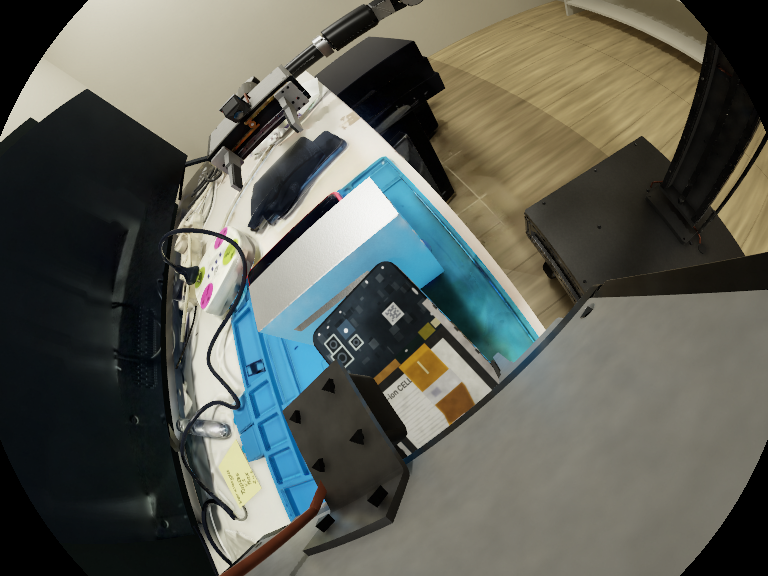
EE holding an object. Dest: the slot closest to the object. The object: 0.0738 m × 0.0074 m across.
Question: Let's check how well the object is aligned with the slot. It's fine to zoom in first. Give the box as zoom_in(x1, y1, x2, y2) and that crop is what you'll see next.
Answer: zoom_in(200, 120, 600, 520)
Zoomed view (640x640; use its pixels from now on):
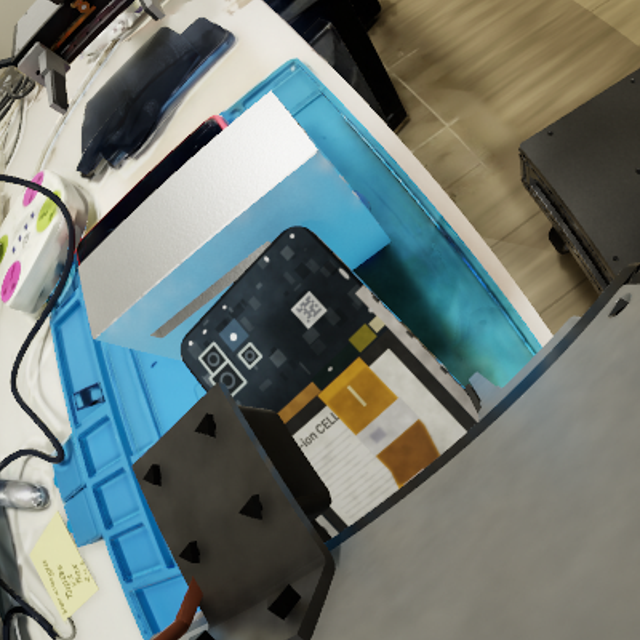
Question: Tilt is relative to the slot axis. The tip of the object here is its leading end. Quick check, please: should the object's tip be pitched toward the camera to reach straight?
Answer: No
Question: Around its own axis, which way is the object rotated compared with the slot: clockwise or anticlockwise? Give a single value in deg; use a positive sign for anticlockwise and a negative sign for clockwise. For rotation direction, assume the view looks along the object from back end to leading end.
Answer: -0.1
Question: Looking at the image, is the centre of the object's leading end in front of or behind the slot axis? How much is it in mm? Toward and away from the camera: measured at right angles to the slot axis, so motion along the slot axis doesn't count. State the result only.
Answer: In front, 25 mm
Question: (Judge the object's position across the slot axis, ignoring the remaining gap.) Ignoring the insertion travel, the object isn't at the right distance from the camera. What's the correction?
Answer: Move it farther from the camera.
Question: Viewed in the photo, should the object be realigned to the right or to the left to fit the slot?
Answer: Left
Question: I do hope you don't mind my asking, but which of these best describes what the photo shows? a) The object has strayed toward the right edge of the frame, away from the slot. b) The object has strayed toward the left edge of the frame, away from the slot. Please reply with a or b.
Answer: a
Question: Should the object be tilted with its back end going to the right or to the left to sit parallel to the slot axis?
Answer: Left
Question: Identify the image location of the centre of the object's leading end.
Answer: (234, 286)
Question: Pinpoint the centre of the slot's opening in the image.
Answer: (210, 293)
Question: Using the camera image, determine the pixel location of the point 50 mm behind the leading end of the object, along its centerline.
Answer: (319, 382)
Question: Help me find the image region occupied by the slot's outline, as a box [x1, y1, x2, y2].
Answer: [149, 240, 277, 338]
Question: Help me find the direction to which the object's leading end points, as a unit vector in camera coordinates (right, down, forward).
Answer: [-0.65, -0.69, 0.31]
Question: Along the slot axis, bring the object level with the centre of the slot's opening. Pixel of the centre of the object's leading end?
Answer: (219, 253)
